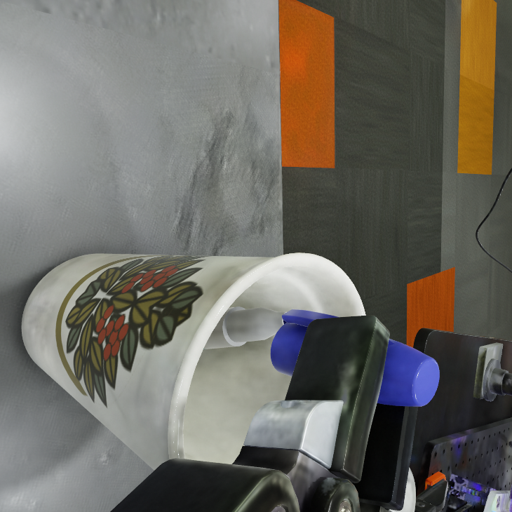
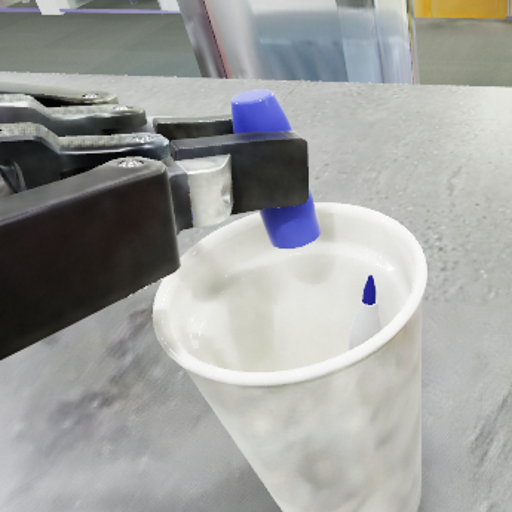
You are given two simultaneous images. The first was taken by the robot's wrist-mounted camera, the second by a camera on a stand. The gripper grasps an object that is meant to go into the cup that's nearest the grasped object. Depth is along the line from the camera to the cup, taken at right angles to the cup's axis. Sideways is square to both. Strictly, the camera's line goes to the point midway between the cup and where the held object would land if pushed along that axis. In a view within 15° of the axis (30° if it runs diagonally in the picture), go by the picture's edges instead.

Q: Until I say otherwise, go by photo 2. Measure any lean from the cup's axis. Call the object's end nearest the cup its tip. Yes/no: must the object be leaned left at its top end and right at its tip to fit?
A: no
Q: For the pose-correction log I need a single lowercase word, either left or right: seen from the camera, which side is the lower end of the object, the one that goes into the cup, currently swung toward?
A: right
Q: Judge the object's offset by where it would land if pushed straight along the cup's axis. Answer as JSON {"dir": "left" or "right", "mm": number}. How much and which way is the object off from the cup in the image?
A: {"dir": "right", "mm": 4.7}
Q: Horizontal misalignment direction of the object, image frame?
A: right
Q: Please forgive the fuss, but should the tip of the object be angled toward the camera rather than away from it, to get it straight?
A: No
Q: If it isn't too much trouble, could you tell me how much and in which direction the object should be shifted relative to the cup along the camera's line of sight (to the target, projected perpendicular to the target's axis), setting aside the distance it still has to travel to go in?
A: 16.7 mm toward the camera
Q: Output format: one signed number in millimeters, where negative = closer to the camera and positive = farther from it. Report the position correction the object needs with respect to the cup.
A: -16.7
